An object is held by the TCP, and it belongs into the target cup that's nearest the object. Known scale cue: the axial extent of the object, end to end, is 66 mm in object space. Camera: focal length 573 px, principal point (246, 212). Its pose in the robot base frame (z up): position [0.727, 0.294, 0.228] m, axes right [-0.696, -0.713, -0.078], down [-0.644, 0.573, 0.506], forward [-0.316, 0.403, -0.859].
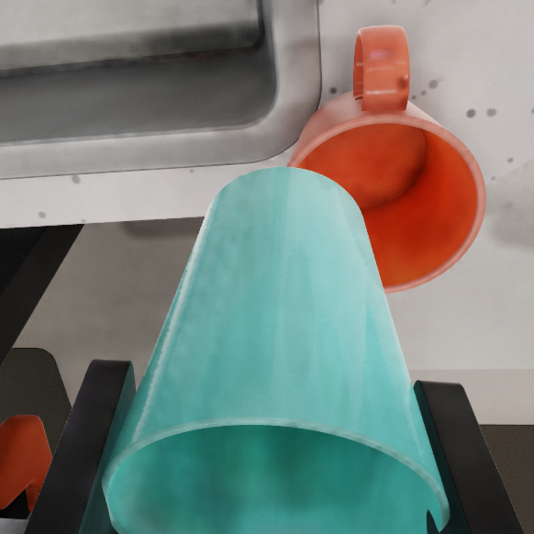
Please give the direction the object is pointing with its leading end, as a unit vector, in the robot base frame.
[0.08, -0.08, -0.99]

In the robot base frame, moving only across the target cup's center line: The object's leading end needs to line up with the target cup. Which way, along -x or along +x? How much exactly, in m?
0.0261 m -x

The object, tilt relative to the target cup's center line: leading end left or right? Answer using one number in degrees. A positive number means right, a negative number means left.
1.0

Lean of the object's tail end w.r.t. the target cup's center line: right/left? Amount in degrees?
1.0 deg left

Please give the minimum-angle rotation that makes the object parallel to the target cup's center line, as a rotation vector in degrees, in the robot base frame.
[4, 4, 0]

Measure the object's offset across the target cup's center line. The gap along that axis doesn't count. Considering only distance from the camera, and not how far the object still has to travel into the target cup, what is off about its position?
It is too close to the camera

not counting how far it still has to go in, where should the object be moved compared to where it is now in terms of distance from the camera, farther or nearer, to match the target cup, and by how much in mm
farther, 15.0 mm

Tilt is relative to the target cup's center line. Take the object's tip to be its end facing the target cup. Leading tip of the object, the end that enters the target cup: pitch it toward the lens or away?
Away

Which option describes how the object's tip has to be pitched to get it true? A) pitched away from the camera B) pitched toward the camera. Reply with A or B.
A

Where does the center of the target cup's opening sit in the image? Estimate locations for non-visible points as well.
(378, 213)

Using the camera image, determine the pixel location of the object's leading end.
(283, 231)

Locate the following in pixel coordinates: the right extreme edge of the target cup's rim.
(478, 203)

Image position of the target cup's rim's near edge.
(372, 124)

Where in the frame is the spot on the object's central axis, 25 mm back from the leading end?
(280, 310)

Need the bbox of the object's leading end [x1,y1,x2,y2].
[204, 164, 364, 289]

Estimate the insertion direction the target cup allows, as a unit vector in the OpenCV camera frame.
[0.08, -0.51, 0.86]

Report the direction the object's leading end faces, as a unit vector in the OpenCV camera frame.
[0.08, -0.60, 0.80]

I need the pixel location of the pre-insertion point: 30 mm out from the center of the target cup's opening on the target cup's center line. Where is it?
(393, 277)

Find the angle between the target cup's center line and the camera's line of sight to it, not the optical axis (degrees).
31.4

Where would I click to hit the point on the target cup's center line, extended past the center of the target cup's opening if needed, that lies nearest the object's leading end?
(392, 274)

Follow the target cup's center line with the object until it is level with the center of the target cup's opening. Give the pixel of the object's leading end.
(286, 176)

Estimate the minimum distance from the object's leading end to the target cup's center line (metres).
0.0284
